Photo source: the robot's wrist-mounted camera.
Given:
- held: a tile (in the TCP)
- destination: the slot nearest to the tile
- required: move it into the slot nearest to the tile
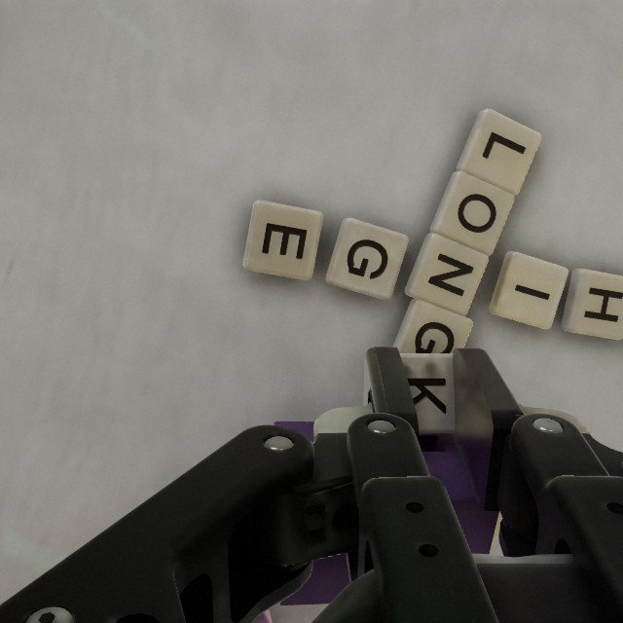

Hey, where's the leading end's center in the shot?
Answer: (421, 433)

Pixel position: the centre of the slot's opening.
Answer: (400, 443)

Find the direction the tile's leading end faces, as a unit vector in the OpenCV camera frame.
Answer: [0.00, 0.99, -0.15]

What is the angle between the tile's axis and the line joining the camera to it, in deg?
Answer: 89°

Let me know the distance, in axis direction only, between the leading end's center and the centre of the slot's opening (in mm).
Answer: 3 mm

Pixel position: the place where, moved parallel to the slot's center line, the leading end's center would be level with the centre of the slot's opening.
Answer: (419, 445)

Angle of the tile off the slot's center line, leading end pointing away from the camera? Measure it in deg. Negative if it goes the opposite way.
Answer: -26

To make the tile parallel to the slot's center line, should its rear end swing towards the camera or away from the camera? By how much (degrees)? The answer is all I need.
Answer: Towards, 26°

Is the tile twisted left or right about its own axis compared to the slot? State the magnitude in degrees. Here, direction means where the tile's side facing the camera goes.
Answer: Left, 13°

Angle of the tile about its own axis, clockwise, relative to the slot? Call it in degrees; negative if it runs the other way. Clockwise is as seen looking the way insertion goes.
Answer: 13

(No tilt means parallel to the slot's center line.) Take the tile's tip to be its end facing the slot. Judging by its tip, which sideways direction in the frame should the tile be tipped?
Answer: Left
